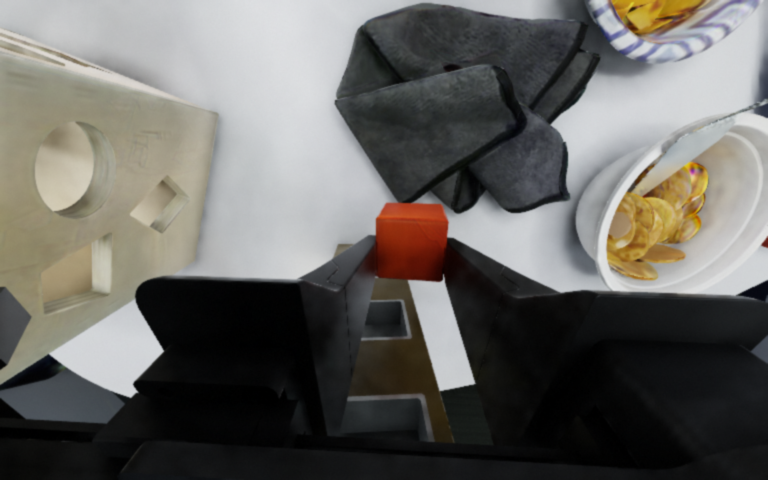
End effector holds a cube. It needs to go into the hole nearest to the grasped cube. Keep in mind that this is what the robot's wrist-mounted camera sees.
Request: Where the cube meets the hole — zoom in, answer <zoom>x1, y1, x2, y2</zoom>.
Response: <zoom>340, 150, 580, 390</zoom>
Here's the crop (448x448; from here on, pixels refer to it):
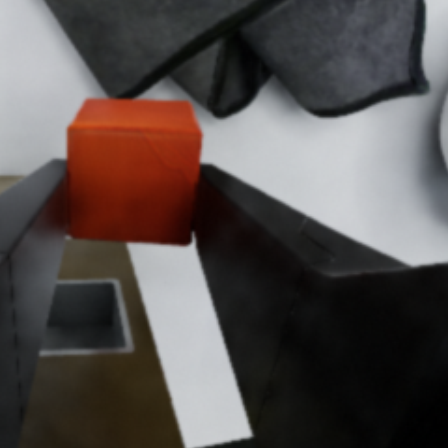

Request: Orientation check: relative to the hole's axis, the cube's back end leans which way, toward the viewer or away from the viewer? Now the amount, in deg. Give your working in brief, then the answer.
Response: Leading end at [130, 216]
20 mm back along its center line: [133, 145]
If it were straight, that would be at [133, 145]
The difference has a component of 0.7 px toward the viewer
At about 1.19 px/mm, that's 0.7 / 1.19 = 0.6 mm
Its back end leans asin(0.6 / 20) = 2° that way, so its leading end points away from the viewer
Answer: 2 deg toward

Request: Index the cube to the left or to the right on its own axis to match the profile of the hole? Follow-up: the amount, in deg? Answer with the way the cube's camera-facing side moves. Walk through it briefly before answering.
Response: Across its leading end, its midline runs from [76, 213] to [187, 220]
Matched to the hole, that would run from [75, 218] to [185, 215]
So it's rolled about 11° to the left
Answer: 11 deg right

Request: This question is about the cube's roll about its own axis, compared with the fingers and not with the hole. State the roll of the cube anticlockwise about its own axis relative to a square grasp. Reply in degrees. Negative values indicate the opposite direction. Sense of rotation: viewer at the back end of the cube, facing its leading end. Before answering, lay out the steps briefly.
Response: Across its leading end, its midline runs from [76, 213] to [187, 220]
Square in the fingers, that would run from [75, 215] to [186, 217]
So it's rolled about 6° clockwise
Answer: -6

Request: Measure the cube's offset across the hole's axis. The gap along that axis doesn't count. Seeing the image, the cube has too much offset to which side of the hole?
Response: The right

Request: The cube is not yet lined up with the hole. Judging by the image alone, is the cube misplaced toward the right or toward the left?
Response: Toward the right

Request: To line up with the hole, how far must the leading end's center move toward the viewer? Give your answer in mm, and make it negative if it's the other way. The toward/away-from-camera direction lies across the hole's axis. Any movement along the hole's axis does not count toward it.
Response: -0.8

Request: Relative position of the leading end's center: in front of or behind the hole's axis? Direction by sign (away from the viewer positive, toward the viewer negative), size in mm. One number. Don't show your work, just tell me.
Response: -0.8
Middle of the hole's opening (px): [66, 313]
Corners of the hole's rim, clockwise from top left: [18, 284], [113, 282], [126, 347], [8, 351]
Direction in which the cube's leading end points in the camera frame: [0.00, 0.93, 0.37]
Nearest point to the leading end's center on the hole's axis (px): [66, 213]
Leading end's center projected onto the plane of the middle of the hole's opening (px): [126, 316]
